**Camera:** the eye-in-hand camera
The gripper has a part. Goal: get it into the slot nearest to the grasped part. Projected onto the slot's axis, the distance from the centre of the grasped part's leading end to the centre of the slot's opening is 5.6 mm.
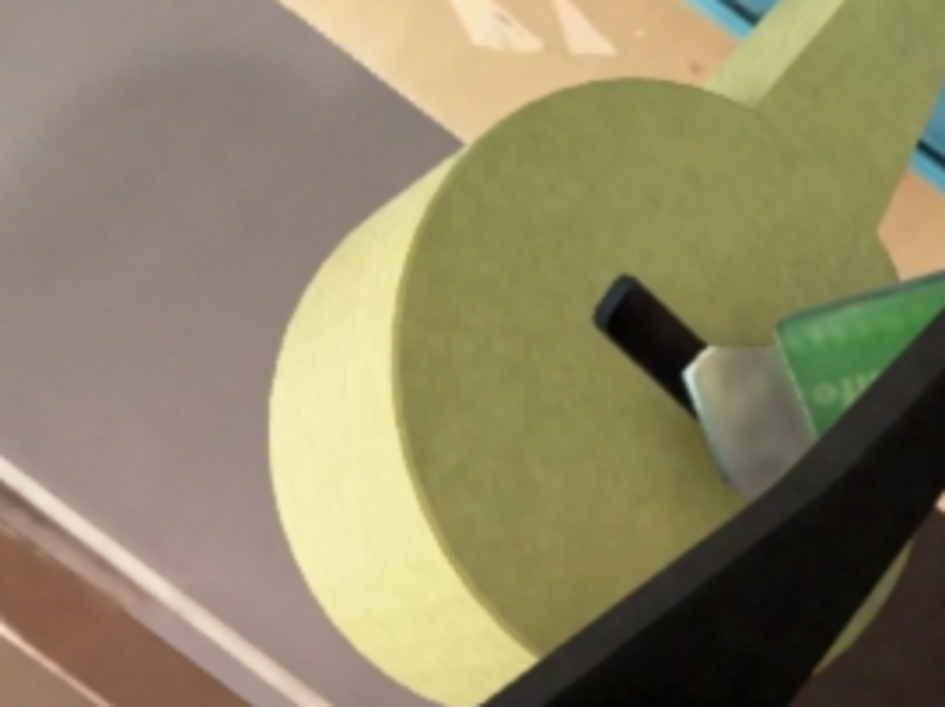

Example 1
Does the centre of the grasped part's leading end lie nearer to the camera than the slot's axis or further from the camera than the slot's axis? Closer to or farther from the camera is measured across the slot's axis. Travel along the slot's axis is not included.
Nearer
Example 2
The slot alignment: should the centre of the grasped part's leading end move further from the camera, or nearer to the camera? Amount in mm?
Further, 4.9 mm
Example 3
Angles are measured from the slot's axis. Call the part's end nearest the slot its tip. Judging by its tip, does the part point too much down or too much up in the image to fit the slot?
up
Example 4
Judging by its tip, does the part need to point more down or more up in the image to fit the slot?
down
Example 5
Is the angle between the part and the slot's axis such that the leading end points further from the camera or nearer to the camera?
Nearer
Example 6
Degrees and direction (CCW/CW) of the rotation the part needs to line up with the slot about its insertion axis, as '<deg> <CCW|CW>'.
22 CCW
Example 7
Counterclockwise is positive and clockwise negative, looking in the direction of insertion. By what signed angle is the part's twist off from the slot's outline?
-22°
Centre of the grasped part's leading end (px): x=702, y=432
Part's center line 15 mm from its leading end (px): x=792, y=416
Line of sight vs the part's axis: 42 deg
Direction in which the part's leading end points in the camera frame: [-0.66, 0.28, 0.70]
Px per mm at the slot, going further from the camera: 6.9
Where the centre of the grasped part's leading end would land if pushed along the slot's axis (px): x=677, y=440
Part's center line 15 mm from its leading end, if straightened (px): x=776, y=409
